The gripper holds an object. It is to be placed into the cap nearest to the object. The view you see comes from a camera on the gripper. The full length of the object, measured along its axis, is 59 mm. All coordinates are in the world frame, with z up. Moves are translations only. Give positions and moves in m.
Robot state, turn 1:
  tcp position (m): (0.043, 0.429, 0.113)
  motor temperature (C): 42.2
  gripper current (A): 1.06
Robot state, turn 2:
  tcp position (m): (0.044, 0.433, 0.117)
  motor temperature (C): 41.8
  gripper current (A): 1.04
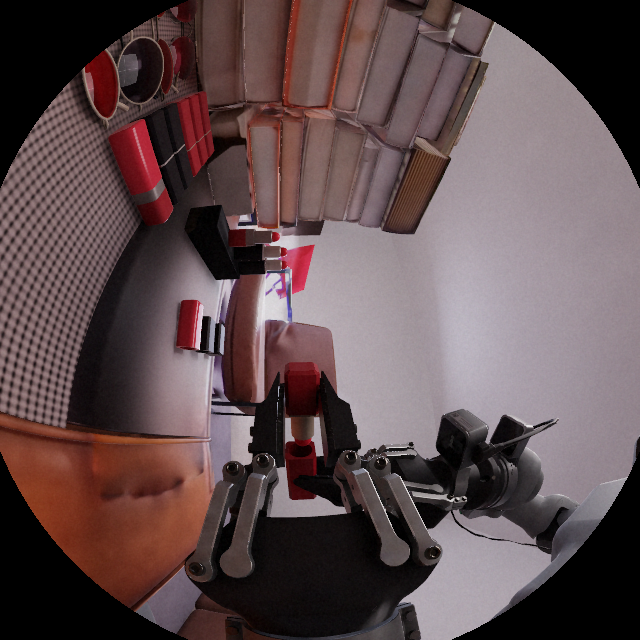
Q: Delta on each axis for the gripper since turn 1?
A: (0.001, 0.004, 0.004)
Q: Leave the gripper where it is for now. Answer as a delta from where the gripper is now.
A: (0.000, 0.000, 0.000)
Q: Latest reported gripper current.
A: 1.04 A
